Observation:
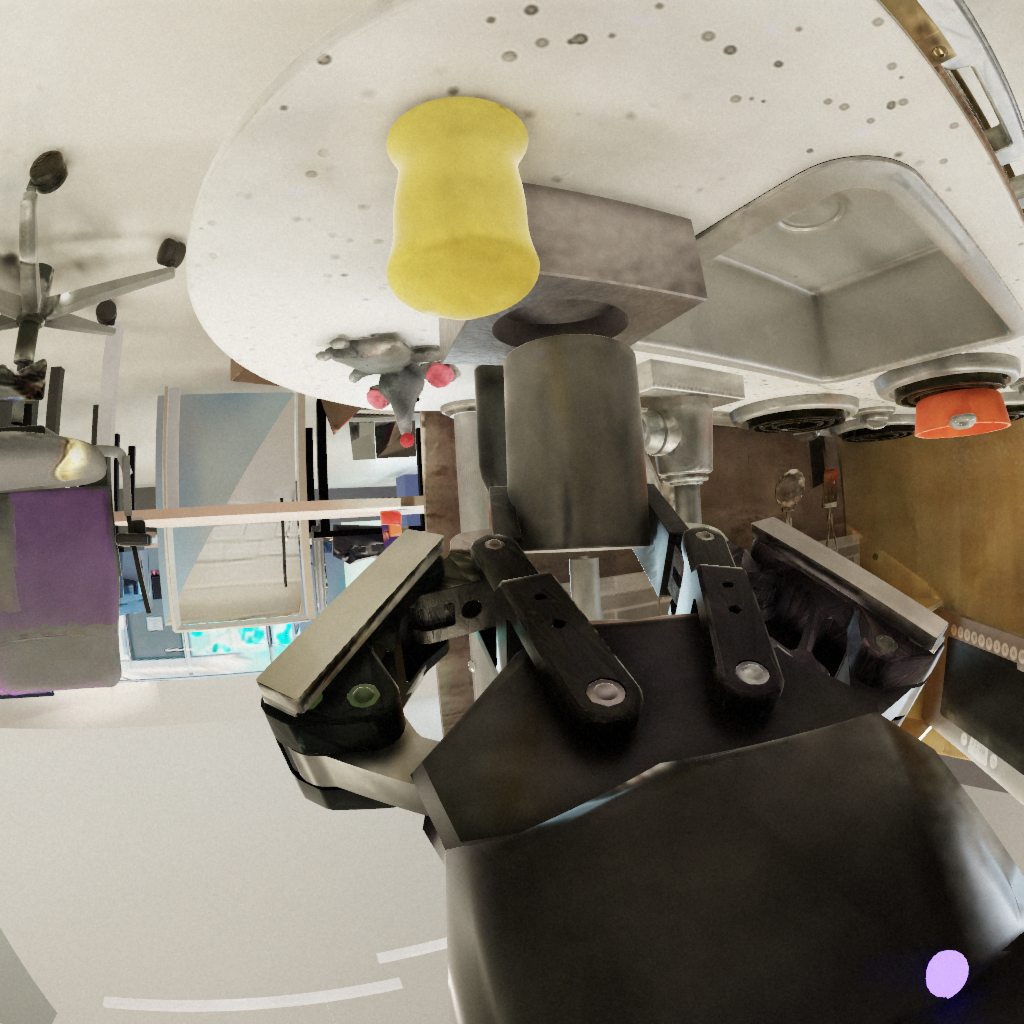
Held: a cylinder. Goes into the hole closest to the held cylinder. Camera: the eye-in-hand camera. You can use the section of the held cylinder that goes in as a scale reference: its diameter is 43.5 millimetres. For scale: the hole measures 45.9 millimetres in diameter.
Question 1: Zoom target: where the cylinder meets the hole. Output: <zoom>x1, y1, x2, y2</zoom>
<zoom>380, 180, 800, 600</zoom>
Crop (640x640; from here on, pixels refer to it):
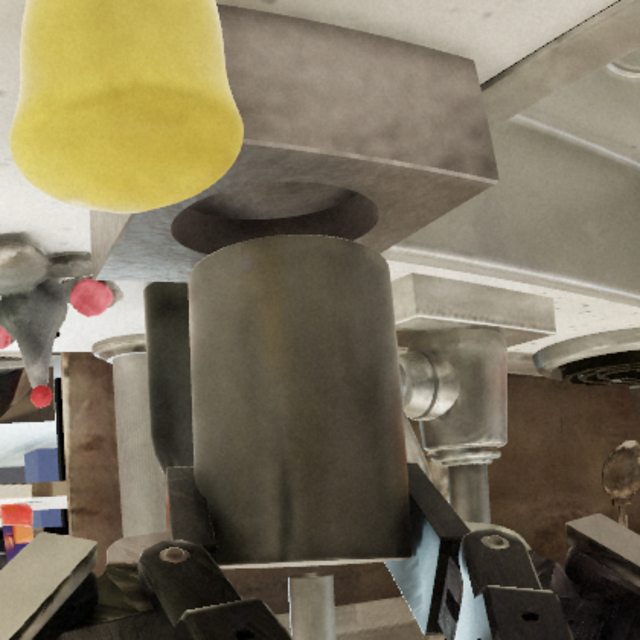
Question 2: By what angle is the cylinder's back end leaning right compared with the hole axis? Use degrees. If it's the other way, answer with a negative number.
-1
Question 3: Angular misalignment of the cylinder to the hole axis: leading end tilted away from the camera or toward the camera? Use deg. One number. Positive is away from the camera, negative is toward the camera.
+5
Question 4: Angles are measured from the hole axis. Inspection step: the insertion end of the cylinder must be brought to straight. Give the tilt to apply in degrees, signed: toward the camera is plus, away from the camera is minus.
5°
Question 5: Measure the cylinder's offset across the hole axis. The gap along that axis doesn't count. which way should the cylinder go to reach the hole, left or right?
left
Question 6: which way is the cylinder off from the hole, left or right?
right
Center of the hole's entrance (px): (275, 224)
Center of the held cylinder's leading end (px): (289, 275)
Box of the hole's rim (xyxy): [170, 181, 379, 258]
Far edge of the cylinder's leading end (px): (291, 309)
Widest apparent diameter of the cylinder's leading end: 201 px
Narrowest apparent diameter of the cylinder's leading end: 76 px
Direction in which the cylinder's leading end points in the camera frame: [-0.04, -0.99, 0.10]
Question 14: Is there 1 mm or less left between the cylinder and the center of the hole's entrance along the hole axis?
No
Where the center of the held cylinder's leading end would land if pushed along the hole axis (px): (283, 224)
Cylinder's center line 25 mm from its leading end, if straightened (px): (299, 388)
